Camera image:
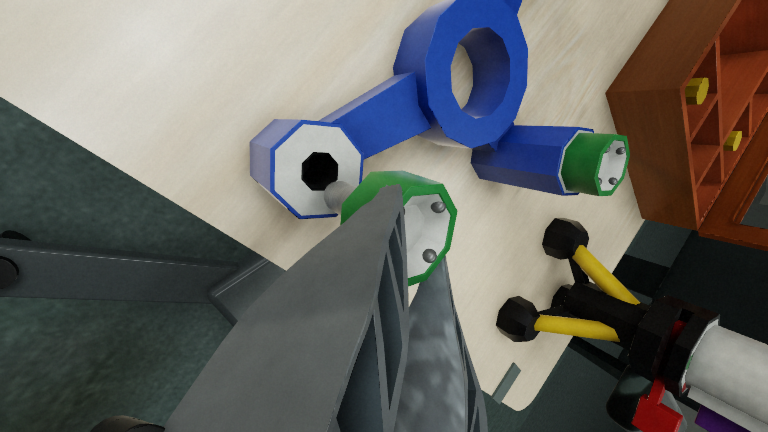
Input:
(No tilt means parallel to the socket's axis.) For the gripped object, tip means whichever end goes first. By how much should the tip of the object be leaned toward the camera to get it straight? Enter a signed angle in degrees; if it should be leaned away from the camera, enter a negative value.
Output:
-9°

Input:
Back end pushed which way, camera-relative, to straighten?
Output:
Toward the camera.

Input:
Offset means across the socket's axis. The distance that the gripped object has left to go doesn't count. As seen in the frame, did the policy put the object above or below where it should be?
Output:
Below

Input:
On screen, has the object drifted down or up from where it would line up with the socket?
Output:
Down

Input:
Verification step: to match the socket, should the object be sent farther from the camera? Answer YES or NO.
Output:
NO

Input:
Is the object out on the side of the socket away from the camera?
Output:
Yes

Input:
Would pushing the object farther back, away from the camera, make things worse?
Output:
Yes
